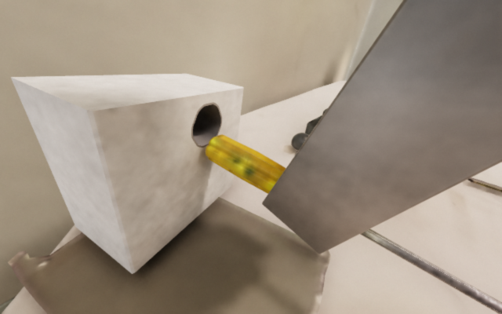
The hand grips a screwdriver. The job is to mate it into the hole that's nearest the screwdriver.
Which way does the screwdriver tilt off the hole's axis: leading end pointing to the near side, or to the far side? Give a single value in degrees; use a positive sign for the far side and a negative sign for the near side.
3.7

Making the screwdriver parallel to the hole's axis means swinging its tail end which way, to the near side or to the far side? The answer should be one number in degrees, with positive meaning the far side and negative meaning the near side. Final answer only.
3.7

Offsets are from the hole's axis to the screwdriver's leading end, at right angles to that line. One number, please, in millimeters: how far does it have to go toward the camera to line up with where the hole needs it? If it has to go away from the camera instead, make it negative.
+5.0 mm

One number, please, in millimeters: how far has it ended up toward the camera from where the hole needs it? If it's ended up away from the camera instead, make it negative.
-5.0 mm

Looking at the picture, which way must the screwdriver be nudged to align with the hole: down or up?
Up
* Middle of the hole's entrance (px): [208, 126]
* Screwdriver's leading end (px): [213, 146]
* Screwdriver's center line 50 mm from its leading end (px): [323, 208]
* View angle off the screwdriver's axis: 54.9 degrees
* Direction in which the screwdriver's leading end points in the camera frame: [-0.81, -0.43, 0.40]
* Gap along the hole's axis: 2.5 mm
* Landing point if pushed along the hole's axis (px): [208, 144]
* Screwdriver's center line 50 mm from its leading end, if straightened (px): [331, 191]
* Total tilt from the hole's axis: 7.6 degrees
